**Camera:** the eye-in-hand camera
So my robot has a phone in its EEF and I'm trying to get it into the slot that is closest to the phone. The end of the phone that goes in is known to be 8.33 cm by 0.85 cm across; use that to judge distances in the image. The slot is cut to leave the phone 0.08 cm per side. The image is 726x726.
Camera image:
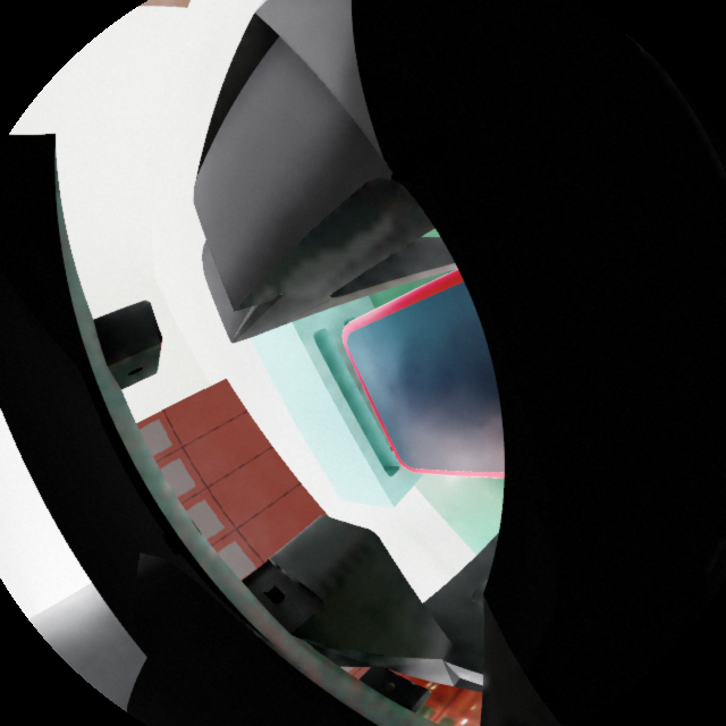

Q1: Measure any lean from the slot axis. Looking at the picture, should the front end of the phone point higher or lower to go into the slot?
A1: lower

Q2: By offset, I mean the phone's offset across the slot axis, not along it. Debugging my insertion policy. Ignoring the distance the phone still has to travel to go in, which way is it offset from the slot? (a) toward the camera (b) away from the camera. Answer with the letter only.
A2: b

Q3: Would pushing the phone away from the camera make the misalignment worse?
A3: Yes
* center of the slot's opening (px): (358, 405)
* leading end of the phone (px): (375, 402)
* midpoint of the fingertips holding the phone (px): (547, 370)
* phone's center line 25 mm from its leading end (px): (412, 397)
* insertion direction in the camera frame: [-0.60, 0.27, 0.75]
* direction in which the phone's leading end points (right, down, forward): [-0.62, 0.19, 0.76]
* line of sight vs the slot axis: 37.6 degrees
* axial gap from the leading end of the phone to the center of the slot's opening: 5 mm
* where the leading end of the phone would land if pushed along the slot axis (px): (369, 404)
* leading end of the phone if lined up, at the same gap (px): (364, 403)
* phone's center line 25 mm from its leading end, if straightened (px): (411, 393)
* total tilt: 4.8 degrees
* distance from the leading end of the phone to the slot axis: 7 mm
